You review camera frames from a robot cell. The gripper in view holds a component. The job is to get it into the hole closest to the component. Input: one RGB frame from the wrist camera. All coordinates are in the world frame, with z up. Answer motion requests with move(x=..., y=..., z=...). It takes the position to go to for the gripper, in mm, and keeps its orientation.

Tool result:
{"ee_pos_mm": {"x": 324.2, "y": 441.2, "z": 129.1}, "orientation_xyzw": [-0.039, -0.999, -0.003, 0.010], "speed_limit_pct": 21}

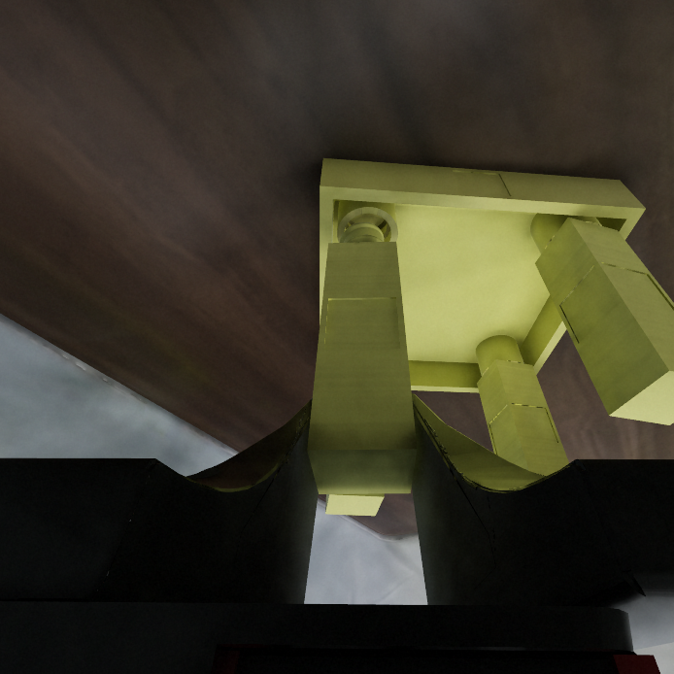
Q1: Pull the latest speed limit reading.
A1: 21%
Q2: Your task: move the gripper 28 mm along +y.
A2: move(x=324.2, y=469.2, z=129.1)
